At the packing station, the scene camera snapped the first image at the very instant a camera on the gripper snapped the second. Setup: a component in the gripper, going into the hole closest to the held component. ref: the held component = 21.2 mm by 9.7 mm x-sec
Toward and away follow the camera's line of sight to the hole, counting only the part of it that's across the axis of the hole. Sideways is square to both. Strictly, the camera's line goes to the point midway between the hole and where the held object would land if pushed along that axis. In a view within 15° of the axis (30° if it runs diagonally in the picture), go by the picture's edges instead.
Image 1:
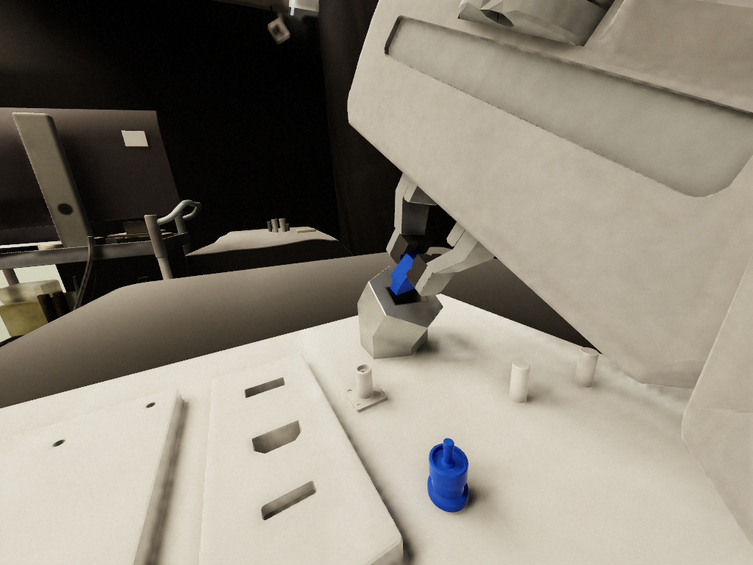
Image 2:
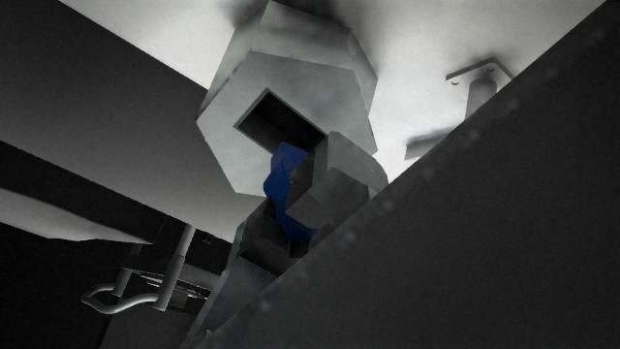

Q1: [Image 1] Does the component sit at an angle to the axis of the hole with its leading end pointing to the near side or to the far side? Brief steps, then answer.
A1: Leading end at [404, 287]
10 mm back along its center line: [409, 275]
If it were straight, that would be at [411, 276]
The difference has a component of 0.6 px to the near side
At about 0.99 px/mm, that's 0.6 / 0.99 = 0.6 mm
Its rear end leans asin(0.6 / 10) = 3° that way, so its leading end points to the far side
So: Far side
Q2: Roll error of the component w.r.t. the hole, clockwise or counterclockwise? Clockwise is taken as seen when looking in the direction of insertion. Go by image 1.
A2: Counterclockwise
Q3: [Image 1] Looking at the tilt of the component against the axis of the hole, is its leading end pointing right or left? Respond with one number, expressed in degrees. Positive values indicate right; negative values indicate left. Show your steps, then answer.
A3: Leading end at [404, 287]
10 mm back along its center line: [409, 275]
If it were straight, that would be at [411, 276]
The difference has a component of 1.9 px left
At about 1.7 px/mm, that's 1.9 / 1.7 = 1.1 mm
Its rear end leans asin(1.1 / 10) = 6° that way, so its leading end points right
So: 6
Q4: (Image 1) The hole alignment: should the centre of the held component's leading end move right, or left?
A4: Right
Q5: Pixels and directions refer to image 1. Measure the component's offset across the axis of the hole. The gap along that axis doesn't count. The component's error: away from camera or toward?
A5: Toward the camera.
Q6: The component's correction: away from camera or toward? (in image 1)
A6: Away from the camera.
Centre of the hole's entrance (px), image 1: [407, 294]
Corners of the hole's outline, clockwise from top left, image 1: [385, 287], [417, 284], [427, 300], [395, 305]
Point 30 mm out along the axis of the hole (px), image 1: [429, 260]
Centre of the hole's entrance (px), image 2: [288, 136]
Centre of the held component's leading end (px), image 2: [305, 162]
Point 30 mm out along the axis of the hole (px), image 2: [284, 201]
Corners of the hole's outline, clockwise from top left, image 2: [268, 91], [338, 145], [306, 176], [237, 127]
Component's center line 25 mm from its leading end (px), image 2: [312, 231]
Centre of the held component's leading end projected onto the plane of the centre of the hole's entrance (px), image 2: [305, 148]
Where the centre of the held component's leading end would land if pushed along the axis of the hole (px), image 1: [399, 295]
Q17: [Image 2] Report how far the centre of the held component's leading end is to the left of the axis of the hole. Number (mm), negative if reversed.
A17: -5.0
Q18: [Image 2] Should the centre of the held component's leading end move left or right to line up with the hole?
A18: Left
